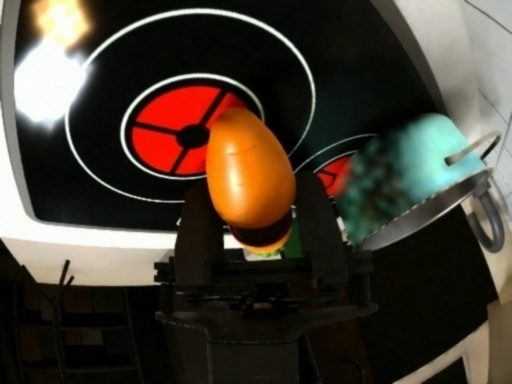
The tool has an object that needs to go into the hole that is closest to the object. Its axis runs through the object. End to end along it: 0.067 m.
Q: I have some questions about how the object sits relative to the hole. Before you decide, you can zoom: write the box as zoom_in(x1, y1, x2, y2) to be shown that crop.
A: zoom_in(180, 120, 370, 310)
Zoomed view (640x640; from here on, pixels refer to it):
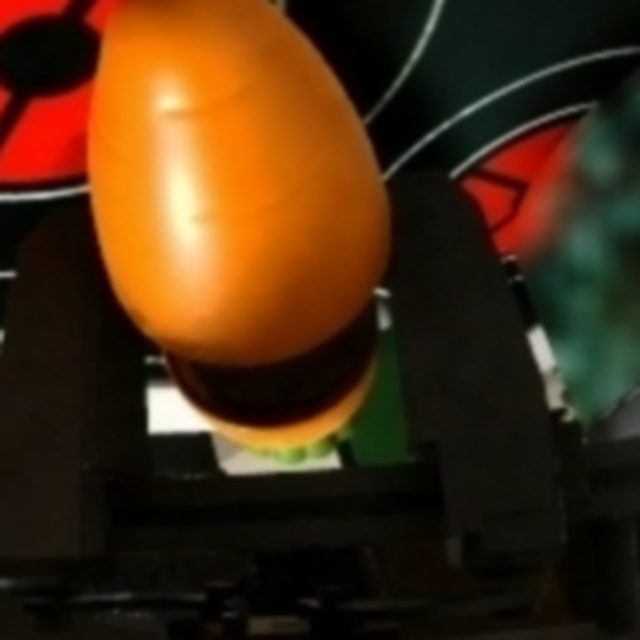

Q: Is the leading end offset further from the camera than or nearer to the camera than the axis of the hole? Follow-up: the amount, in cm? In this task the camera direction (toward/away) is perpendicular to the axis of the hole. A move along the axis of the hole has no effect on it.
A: 0.2 cm nearer

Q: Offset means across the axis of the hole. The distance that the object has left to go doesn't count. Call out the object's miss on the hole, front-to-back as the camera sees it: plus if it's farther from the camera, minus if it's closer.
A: -2 mm

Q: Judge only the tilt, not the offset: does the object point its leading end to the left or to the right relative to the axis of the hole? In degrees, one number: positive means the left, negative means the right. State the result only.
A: 2

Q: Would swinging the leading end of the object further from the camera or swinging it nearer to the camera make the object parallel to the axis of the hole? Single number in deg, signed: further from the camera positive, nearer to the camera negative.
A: 3

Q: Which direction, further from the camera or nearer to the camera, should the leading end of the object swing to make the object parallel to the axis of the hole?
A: further

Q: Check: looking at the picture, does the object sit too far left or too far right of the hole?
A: Too far right

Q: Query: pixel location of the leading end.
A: (272, 309)

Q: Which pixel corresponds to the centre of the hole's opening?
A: (267, 323)

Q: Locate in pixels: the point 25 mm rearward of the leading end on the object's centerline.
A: (246, 224)

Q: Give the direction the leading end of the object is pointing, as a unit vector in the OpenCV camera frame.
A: [0.15, 0.51, 0.85]

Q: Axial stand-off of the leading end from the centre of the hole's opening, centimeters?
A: 1.0 cm

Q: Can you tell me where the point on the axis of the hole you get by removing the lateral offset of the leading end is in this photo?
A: (258, 300)

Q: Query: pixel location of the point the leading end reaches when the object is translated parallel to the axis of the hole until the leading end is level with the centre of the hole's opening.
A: (280, 332)
